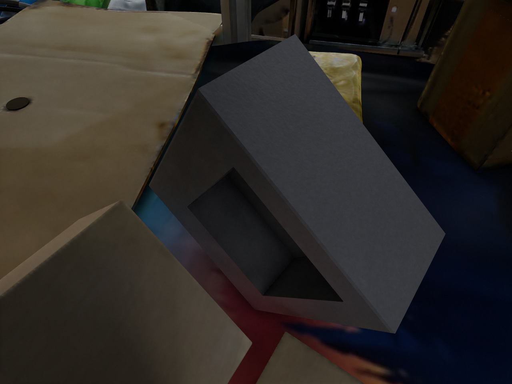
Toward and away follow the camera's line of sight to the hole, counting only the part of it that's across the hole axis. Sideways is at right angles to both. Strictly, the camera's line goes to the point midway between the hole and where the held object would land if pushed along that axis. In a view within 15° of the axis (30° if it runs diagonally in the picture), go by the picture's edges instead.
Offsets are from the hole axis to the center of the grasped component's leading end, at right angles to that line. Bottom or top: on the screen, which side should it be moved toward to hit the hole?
bottom
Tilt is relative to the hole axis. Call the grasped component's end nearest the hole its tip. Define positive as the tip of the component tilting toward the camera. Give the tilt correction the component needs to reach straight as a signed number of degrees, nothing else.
4.1
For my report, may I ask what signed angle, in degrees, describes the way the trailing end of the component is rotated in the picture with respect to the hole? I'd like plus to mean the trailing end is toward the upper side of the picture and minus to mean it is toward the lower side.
-5.3°
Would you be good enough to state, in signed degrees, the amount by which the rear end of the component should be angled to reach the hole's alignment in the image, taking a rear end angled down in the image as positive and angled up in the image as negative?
-5.3°
